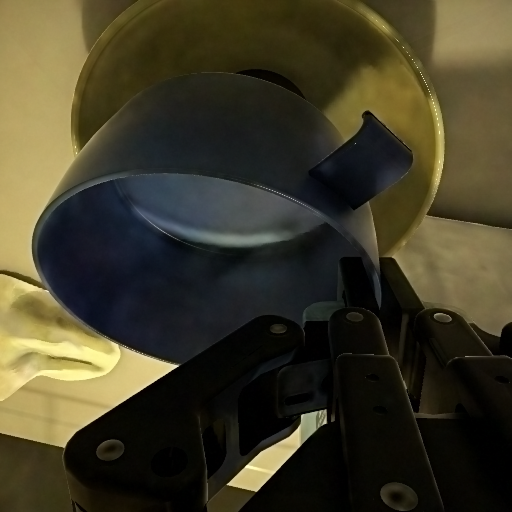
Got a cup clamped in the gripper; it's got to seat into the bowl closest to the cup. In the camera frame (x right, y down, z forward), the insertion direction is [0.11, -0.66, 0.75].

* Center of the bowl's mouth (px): (251, 172)
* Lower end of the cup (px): (230, 179)
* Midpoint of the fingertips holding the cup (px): (363, 284)
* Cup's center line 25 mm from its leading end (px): (219, 229)
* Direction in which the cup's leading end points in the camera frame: [0.12, -0.78, 0.62]
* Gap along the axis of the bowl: 9.4 mm
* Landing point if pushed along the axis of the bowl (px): (234, 165)
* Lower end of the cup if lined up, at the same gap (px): (249, 185)

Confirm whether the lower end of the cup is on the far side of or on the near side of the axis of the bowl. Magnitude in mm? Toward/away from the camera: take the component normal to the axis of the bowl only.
0.9 mm to the near side

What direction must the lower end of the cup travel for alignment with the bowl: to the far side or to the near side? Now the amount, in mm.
0.9 mm to the far side

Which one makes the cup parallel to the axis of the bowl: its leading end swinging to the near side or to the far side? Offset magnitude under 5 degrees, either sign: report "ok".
Far side
